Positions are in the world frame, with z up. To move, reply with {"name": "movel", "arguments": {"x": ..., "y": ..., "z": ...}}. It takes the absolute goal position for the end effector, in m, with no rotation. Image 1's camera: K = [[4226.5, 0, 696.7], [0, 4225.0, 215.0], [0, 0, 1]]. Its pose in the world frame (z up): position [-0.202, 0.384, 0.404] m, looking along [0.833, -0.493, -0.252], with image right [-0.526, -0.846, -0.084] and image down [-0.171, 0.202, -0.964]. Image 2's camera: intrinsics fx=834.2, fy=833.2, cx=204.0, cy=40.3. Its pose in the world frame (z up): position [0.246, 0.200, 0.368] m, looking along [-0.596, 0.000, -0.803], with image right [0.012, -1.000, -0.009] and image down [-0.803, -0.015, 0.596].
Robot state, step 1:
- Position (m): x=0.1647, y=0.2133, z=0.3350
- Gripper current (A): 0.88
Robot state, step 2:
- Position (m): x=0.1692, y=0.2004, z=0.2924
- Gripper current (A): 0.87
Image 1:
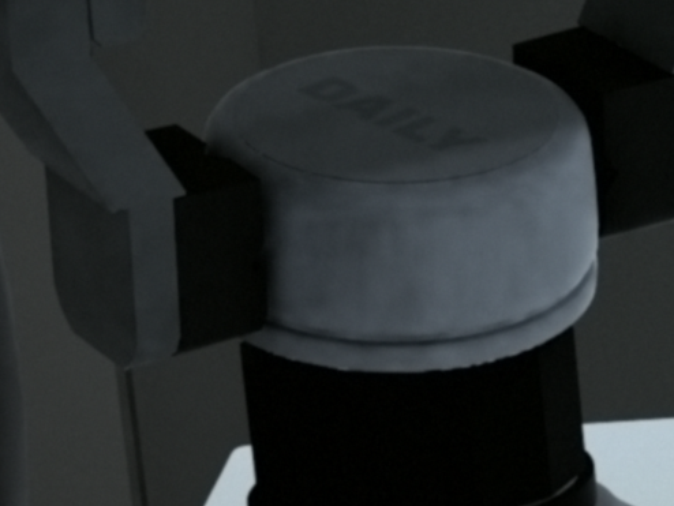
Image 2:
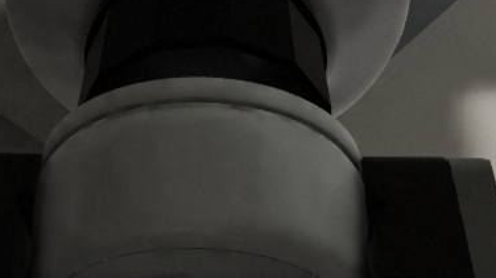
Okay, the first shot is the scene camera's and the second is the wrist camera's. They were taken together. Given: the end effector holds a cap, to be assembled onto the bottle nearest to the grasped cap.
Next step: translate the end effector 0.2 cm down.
{"name": "movel", "arguments": {"x": 0.1692, "y": 0.2004, "z": 0.2904}}
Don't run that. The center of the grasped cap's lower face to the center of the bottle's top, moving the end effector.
{"name": "movel", "arguments": {"x": 0.1693, "y": 0.2000, "z": 0.2867}}
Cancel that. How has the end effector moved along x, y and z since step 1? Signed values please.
x=0.0045, y=-0.0129, z=-0.0426
